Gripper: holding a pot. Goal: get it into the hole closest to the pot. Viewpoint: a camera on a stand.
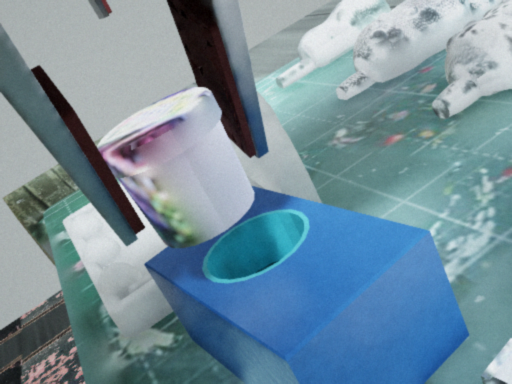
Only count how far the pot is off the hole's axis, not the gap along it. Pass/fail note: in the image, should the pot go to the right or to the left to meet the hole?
To the right
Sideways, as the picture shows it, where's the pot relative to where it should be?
Too far left
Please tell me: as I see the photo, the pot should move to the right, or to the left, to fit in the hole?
To the right
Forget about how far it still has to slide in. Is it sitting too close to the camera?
Yes
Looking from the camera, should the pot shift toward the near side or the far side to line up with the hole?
Far side
